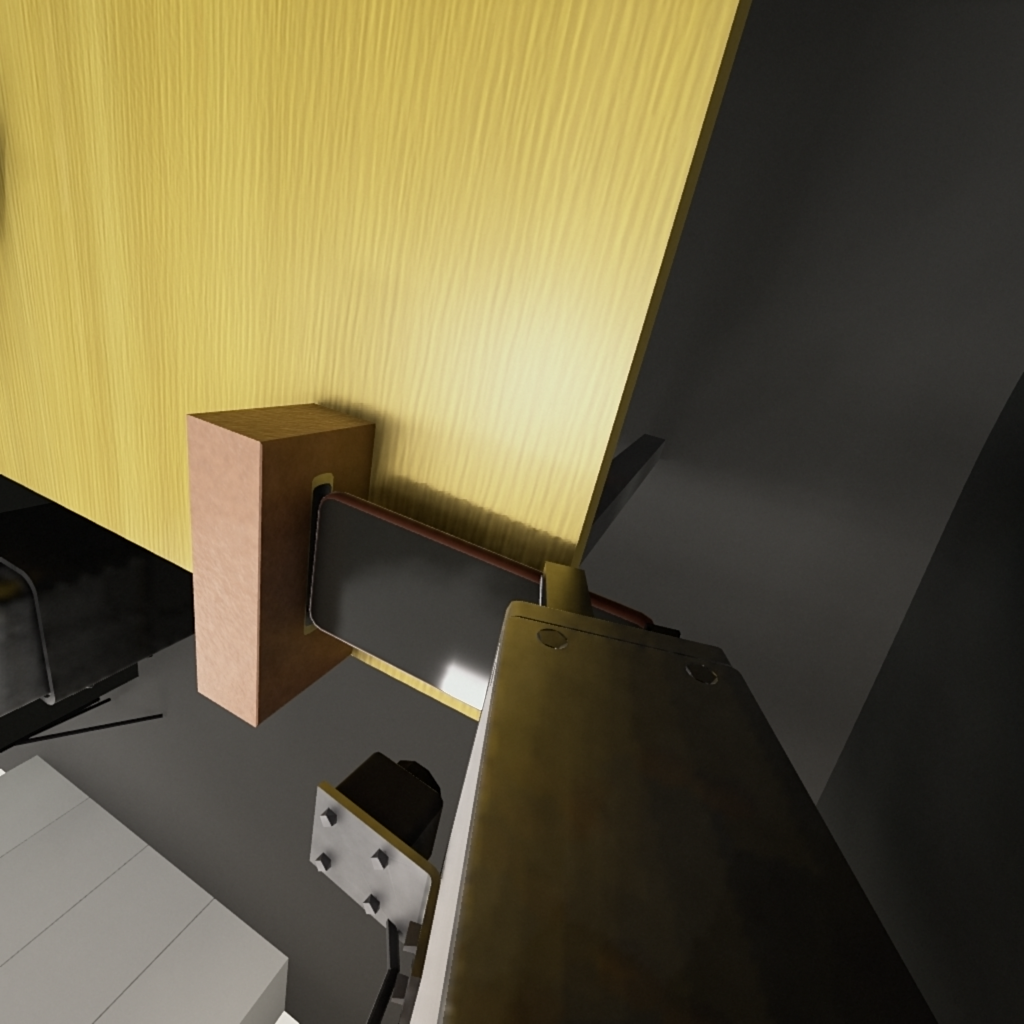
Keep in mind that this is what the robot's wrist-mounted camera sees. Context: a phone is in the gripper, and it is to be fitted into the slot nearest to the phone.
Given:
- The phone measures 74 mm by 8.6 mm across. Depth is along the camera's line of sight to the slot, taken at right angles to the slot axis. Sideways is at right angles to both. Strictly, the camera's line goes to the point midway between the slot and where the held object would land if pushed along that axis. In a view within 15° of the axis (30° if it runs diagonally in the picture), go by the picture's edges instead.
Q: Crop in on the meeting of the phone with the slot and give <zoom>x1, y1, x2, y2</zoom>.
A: <zoom>220, 340, 530, 650</zoom>
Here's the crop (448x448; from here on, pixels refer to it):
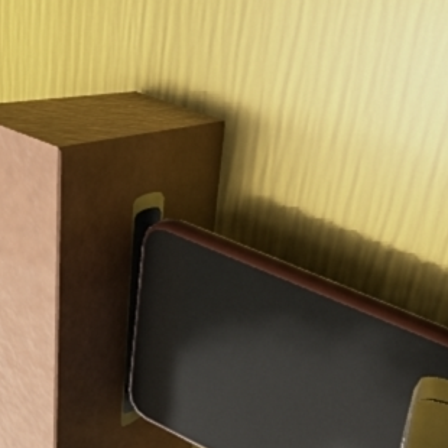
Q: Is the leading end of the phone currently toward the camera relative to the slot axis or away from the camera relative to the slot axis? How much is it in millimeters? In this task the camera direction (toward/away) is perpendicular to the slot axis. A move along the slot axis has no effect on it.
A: Toward, 3 mm
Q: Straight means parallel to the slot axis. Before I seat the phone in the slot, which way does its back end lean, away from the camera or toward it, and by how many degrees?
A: Away from the camera, by 2 degrees.
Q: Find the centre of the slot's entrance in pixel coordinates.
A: (141, 314)
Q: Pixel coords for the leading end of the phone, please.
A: (142, 314)
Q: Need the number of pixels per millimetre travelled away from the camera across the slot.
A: 1.8
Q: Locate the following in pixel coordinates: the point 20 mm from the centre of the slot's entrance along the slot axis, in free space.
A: (188, 335)
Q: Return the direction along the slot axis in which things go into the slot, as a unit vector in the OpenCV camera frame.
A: [-0.90, -0.32, 0.30]
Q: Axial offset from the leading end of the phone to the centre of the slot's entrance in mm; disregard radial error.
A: 2 mm
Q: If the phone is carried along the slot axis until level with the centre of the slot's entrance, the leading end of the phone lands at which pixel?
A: (137, 312)
